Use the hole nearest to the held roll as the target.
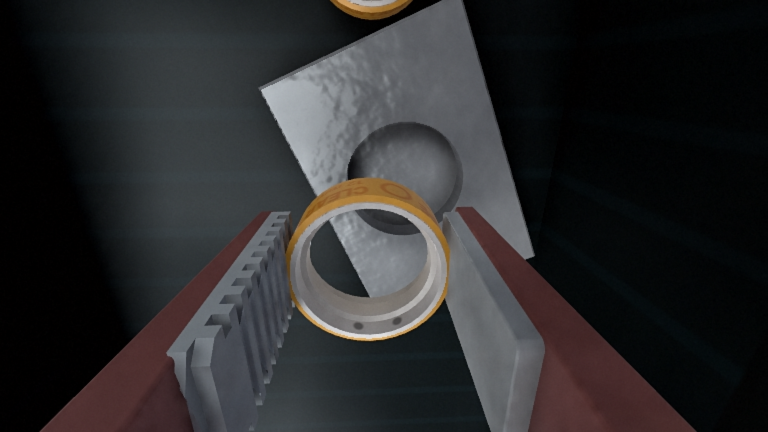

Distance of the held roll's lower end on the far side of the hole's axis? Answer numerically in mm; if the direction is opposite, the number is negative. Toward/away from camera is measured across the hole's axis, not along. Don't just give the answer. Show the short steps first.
Leading end at (369, 246), hole at (404, 182)
Gap along the axis ≈ 26.3 mm
Pushed straight in, it lands at (368, 207)
Its miss has a component of 18.7 px away from the camera
Scale that way ≈ 3.07 px/mm
Offset = 18.7 / 3.07 = 6.1 mm
Answer: 6.1
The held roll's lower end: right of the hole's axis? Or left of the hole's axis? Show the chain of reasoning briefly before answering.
Leading end at (369, 246), hole at (404, 182)
Gap along the axis ≈ 26.3 mm
Pushed straight in, it lands at (368, 207)
Its miss has a component of 39.7 px left
Scale that way ≈ 3.25 px/mm
Offset = 39.7 / 3.25 = 12.2 mm
Answer: left
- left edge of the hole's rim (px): (347, 191)
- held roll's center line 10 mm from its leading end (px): (369, 267)
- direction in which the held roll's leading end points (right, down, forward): [-0.04, -0.38, 0.93]
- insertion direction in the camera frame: [-0.05, -0.38, 0.92]
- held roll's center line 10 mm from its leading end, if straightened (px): (369, 267)
